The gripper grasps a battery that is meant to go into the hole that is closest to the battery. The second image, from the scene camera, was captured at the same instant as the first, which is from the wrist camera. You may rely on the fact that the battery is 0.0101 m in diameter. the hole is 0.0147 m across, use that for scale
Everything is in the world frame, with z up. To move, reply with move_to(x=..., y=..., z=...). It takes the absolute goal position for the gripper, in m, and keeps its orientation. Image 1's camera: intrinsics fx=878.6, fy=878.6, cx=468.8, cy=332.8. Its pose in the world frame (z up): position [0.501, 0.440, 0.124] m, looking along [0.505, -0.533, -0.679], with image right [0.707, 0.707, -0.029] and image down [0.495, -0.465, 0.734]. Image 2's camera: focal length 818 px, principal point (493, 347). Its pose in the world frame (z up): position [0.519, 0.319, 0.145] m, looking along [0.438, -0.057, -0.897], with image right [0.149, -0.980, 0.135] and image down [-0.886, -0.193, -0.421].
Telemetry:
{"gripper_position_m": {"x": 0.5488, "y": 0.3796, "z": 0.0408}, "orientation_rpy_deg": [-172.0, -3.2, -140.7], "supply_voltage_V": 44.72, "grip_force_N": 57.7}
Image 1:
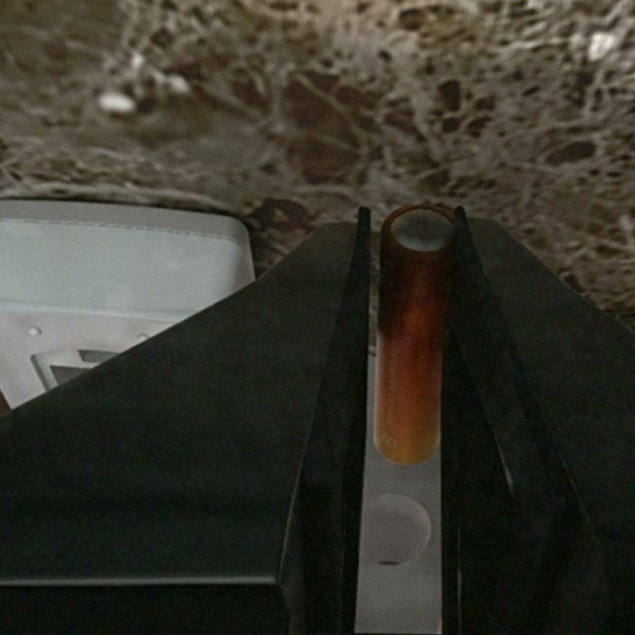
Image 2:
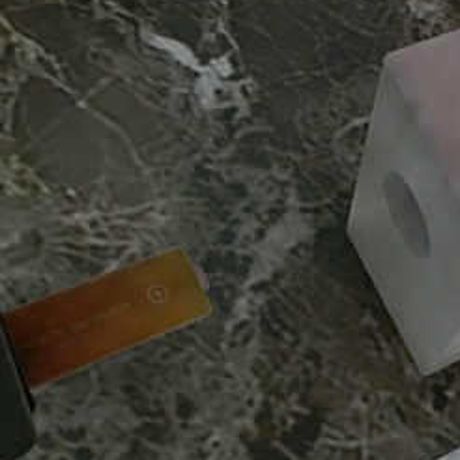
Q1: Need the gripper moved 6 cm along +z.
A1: move_to(x=0.5488, y=0.3796, z=0.1008)
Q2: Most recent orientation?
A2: [-172.0, -3.2, -140.7]
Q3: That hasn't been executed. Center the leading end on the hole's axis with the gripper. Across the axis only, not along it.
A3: move_to(x=0.5473, y=0.3783, z=0.0384)
